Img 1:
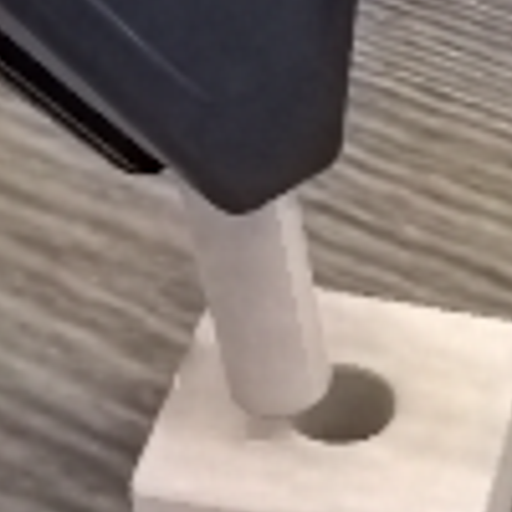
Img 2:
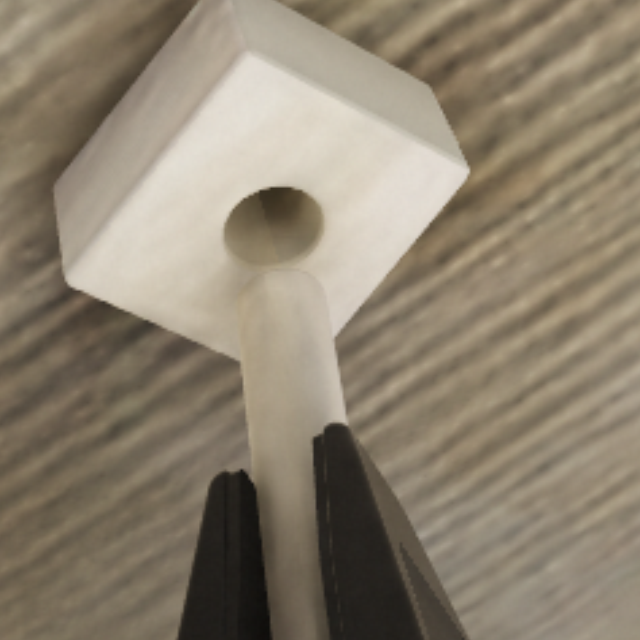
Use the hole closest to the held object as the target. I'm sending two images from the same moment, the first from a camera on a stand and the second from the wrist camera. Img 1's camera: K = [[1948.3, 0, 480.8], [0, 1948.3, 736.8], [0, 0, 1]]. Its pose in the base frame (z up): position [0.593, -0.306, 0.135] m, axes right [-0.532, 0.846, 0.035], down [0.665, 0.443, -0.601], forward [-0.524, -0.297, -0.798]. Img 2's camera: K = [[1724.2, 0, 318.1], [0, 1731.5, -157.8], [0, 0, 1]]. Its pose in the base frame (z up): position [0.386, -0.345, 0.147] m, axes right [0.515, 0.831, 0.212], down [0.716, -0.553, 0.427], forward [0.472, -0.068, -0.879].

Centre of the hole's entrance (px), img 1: [339, 400]
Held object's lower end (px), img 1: [280, 387]
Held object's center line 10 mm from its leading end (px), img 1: [260, 294]
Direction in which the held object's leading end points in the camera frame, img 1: [0.09, 0.62, 0.78]
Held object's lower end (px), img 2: [280, 298]
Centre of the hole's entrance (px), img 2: [274, 231]
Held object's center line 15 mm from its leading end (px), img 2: [299, 423]
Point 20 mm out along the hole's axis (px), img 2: [317, 376]
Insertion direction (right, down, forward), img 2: [-0.21, -0.43, 0.88]
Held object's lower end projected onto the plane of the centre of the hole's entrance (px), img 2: [273, 275]
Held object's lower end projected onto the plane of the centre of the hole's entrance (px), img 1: [282, 416]

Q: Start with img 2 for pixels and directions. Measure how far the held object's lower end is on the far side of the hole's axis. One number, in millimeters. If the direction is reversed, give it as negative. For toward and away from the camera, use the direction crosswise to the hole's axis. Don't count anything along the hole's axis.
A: +5.1

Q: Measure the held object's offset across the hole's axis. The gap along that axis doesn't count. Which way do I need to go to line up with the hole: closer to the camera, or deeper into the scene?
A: Closer to the camera.

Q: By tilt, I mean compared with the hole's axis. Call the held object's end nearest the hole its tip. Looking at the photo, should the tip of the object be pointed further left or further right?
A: It should be pointed further left.

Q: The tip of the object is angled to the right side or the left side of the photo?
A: It is angled to the right side.

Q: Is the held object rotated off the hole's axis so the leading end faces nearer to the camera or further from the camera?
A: Nearer
